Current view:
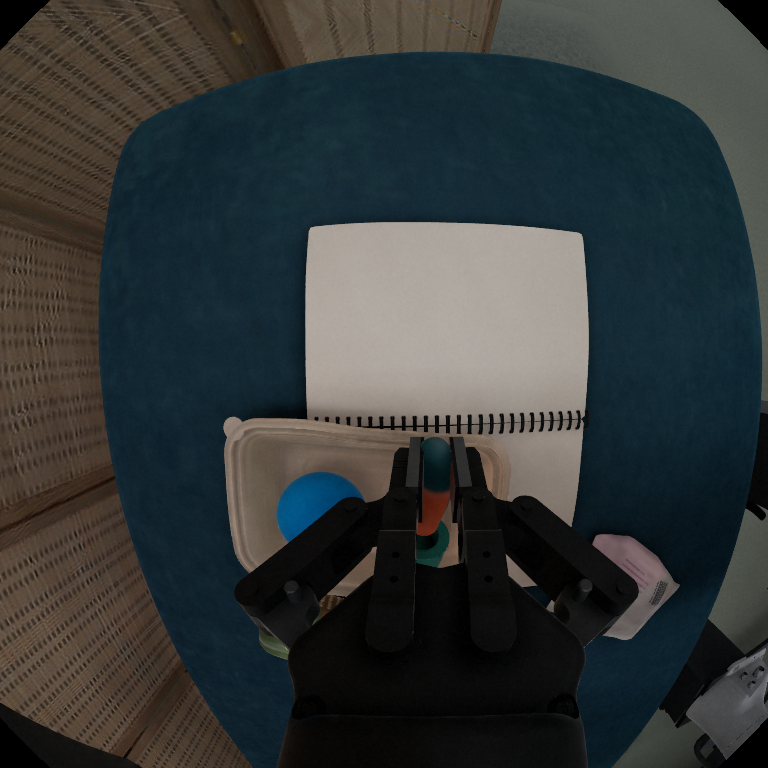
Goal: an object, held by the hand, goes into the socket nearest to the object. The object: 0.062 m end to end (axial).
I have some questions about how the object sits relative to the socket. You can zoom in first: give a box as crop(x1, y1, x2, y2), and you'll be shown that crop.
crop(340, 410, 510, 580)
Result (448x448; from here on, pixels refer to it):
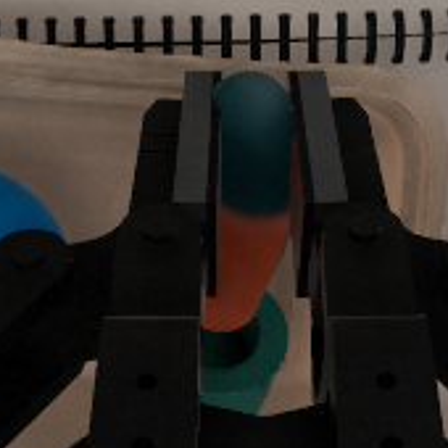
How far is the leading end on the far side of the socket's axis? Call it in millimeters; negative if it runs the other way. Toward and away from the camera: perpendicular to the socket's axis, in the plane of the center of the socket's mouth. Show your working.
Leading end at (215, 296), socket at (215, 328)
Gap along the axis ≈ 16.0 mm
Pushed straight in, it lands at (204, 332)
Its miss has a component of 6.4 px towards the camera
Scale that way ≈ 3.67 px/mm
Offset = 6.4 / 3.67 = 1.7 mm
Answer: -1.7
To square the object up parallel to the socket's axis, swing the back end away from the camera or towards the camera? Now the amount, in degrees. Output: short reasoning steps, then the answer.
If it were straight, the object would be seen about 33° from end-on
It's seen about 37° from end-on
Its back end leans 37 - 33 = 4° away from the camera, so its leading end points towards the camera
Answer: towards, 4°
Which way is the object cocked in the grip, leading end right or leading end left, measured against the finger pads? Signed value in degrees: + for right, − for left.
-10
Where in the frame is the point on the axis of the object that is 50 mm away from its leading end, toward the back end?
(263, 133)
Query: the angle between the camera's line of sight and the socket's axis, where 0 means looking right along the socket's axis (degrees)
31°
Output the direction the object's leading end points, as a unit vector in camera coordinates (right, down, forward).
[-0.10, 0.84, 0.53]
